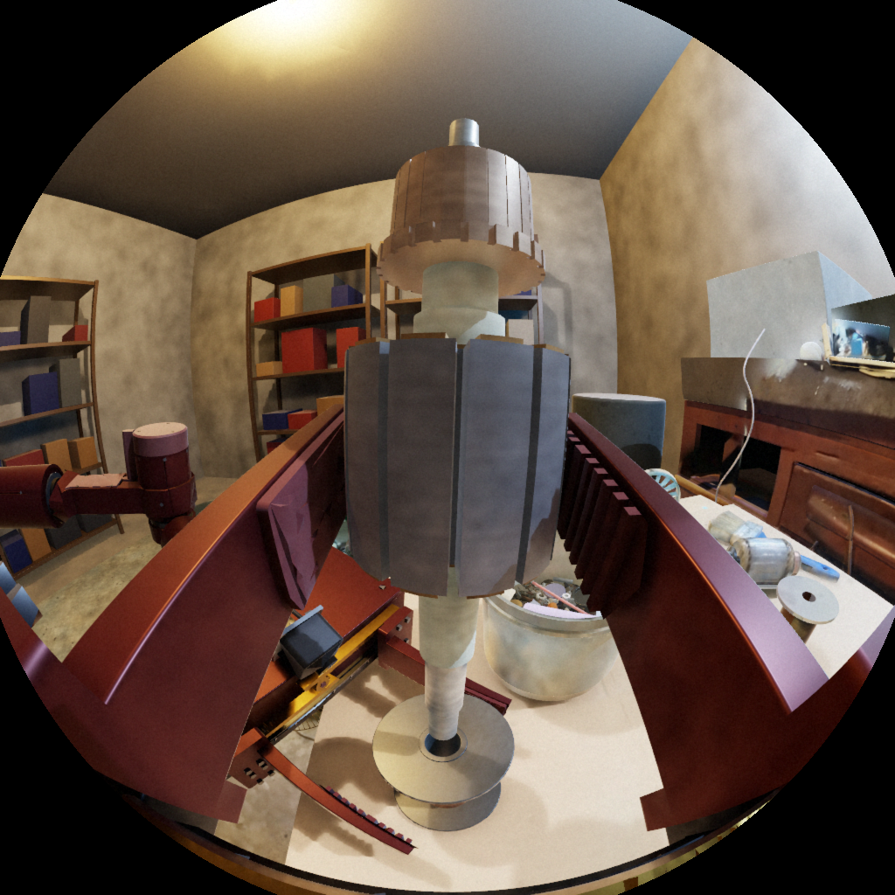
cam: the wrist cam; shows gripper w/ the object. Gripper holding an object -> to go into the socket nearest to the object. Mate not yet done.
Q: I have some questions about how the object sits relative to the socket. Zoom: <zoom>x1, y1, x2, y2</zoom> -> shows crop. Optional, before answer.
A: <zoom>380, 680, 480, 780</zoom>
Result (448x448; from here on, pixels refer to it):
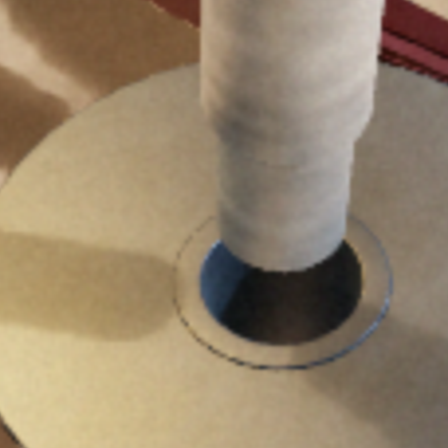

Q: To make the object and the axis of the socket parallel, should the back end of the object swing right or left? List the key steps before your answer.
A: Lower end at [281, 228]
30 mm back along its center line: [291, 11]
If it were straight, that would be at [264, 29]
The difference has a component of 29.6 px right
At about 15.18 px/mm, that's 29.6 / 15.18 = 1.9 mm
Its back end leans asin(1.9 / 30) = 4° that way, so its lower end points left
Answer: Left

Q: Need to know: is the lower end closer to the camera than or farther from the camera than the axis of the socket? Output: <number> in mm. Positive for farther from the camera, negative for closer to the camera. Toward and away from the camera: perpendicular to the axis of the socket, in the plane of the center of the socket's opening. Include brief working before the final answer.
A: Lower end at [281, 228], socket at [281, 279]
Gap along the axis ≈ 14.6 mm
Pushed straight in, it lands at [287, 299]
Its miss has a component of 19.5 px closer to the camera
Scale that way ≈ 9.21 px/mm
Offset = 19.5 / 9.21 = 2.1 mm
Answer: -2.1

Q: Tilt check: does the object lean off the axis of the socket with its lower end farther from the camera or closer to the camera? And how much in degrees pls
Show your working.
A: If it were straight, the object would be seen about 28° from end-on
It's seen about 31° from end-on
Its back end leans 31 - 28 = 3° farther from the camera, so its lower end points closer to the camera
Answer: Closer, 3°

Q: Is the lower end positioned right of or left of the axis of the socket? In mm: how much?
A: Right, 0.3 mm
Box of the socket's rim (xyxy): [201, 218, 362, 344]
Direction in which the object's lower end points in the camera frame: [-0.03, 0.99, 0.16]
